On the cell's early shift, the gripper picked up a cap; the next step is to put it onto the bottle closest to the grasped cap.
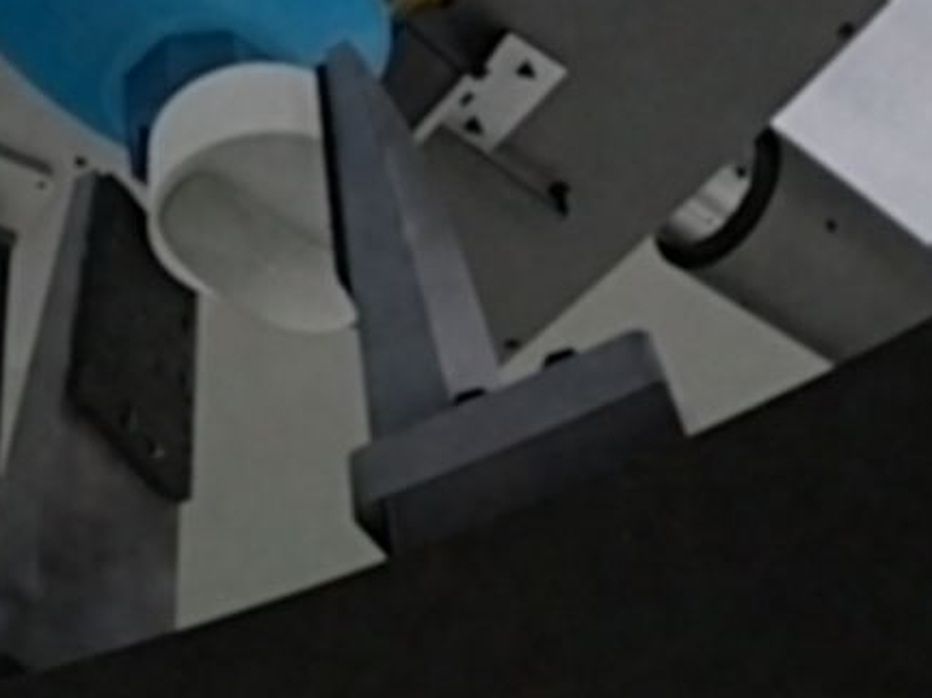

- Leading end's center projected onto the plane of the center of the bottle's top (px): [254, 130]
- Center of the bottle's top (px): [208, 146]
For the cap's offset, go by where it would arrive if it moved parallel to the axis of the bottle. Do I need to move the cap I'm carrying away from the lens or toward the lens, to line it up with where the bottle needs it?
I need to move it away from the lens.
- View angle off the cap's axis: 41 degrees
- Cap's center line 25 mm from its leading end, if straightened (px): [274, 274]
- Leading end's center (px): [257, 149]
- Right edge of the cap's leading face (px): [363, 137]
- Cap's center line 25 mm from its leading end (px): [272, 272]
